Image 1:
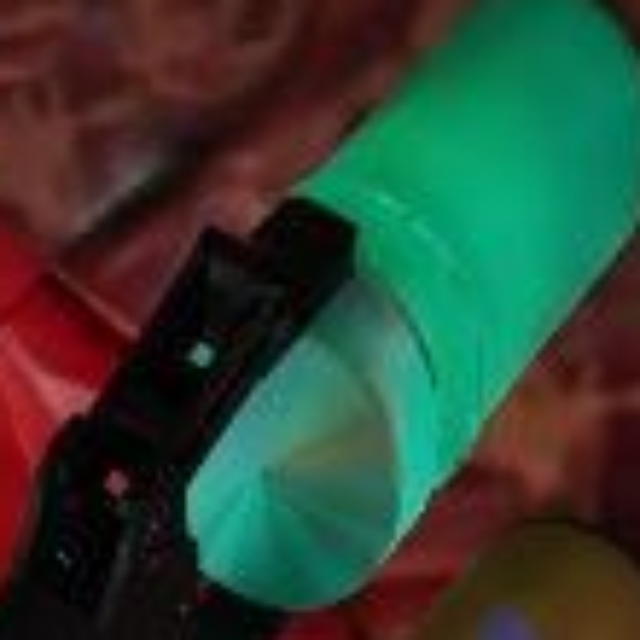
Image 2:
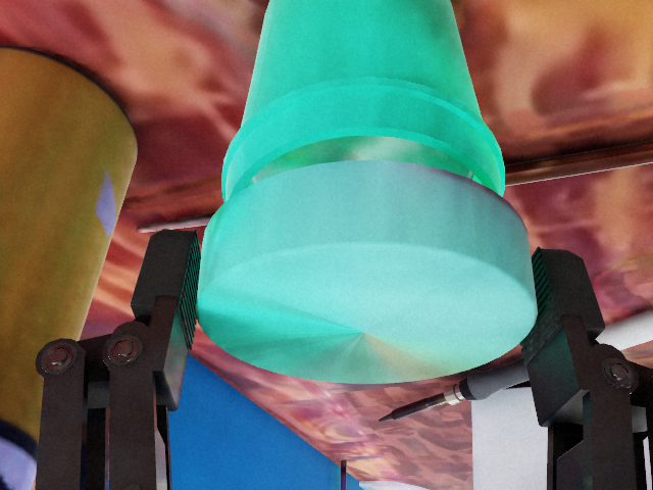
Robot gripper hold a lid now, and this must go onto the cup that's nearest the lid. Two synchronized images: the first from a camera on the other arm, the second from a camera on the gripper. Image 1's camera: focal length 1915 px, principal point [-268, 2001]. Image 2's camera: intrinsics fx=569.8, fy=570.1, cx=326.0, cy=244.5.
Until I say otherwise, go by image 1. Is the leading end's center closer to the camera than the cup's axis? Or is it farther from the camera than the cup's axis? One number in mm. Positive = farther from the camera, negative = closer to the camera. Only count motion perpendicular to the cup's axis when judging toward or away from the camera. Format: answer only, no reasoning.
+0.3
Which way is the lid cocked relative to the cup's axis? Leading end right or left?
Left
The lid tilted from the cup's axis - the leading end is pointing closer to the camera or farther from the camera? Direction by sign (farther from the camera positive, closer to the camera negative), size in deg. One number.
+3
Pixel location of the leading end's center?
[300, 414]
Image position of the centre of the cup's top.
[330, 383]
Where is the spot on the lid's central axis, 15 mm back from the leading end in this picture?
[261, 468]
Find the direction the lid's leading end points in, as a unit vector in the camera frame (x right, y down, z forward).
[0.57, -0.82, 0.04]
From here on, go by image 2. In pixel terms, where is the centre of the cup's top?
[361, 231]
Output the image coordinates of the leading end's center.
[363, 263]
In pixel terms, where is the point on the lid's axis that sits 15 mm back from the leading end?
[363, 330]
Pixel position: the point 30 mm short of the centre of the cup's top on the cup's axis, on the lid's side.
[364, 356]
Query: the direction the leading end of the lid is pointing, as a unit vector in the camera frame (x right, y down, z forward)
[0.03, -0.85, 0.53]
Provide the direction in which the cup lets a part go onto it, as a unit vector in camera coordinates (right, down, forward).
[0.02, -0.79, 0.61]
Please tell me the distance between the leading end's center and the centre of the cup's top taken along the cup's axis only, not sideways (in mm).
9.1 mm
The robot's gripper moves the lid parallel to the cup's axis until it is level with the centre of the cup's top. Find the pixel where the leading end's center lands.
[362, 229]
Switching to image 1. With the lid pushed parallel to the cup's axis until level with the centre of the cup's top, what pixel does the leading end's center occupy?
[327, 382]
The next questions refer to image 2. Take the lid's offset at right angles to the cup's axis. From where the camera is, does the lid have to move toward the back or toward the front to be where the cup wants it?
back
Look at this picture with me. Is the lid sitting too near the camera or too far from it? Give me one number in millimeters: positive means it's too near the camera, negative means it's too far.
+0.6 mm
